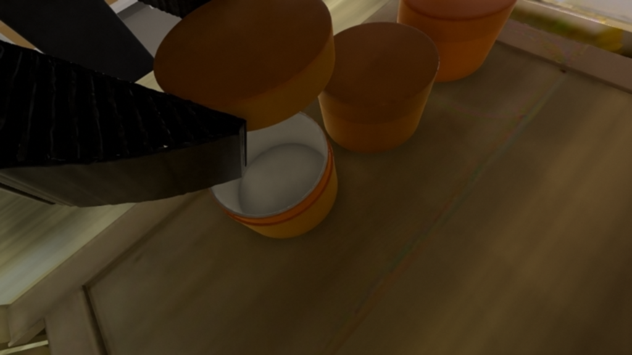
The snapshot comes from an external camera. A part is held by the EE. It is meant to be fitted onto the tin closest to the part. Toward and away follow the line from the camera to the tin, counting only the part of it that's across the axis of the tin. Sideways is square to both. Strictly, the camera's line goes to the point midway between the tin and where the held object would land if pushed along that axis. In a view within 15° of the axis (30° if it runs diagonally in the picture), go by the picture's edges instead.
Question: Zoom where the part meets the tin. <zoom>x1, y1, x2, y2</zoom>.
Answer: <zoom>80, 0, 420, 340</zoom>
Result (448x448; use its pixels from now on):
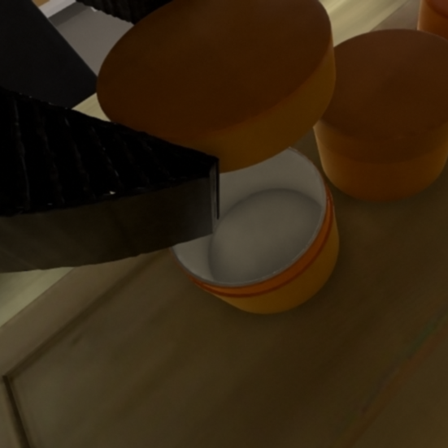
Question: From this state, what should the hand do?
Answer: Move the part 11.5 mm left and 13.7 mm to the near side. Then push it straight on.
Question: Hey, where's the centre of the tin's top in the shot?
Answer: (244, 205)
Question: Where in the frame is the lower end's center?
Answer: (229, 89)
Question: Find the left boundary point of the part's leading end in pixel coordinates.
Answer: (131, 136)
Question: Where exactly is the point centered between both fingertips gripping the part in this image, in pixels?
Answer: (261, 113)
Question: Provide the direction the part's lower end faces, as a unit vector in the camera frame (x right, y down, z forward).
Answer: [0.15, 0.45, 0.88]
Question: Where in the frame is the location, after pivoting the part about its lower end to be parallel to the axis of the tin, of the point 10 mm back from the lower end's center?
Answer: (211, 50)
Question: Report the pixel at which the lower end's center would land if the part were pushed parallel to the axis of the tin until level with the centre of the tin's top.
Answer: (260, 158)
